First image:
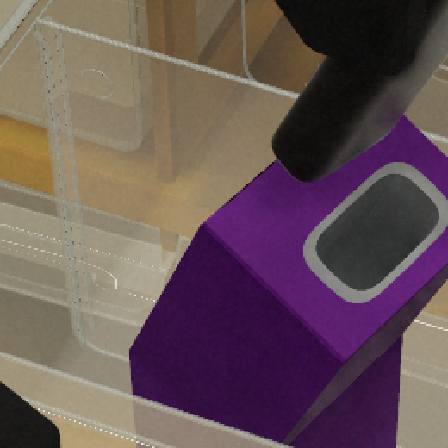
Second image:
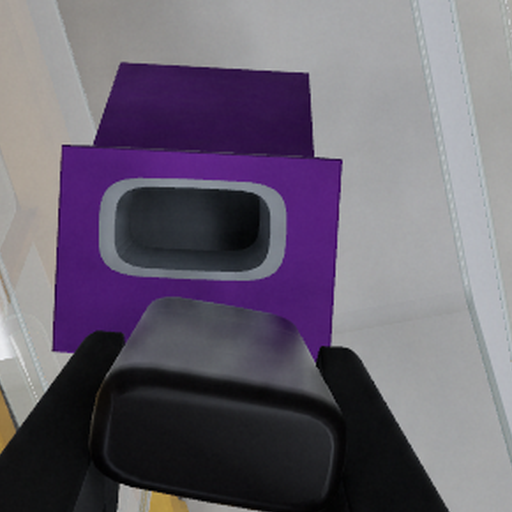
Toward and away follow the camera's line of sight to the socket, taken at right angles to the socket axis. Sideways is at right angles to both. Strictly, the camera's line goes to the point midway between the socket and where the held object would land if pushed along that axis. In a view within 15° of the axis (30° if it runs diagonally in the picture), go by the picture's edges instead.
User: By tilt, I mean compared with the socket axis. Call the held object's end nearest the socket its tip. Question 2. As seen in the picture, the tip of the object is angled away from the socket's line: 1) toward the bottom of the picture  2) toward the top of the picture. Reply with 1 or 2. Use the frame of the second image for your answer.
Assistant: 1
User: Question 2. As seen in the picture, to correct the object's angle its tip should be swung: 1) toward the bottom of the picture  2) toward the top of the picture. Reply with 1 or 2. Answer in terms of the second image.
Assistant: 2
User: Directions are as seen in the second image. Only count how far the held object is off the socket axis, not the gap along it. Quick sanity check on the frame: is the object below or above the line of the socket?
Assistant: Below
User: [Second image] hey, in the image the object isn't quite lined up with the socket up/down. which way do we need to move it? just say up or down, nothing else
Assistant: up
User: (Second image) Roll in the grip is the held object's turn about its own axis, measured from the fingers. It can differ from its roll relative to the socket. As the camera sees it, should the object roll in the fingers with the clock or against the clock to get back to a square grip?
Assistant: against the clock
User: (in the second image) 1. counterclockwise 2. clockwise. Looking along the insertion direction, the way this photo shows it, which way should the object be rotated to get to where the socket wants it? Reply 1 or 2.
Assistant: 1
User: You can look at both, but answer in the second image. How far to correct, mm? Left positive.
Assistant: 3.4 mm
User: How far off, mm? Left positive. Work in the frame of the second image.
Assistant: -3.4 mm
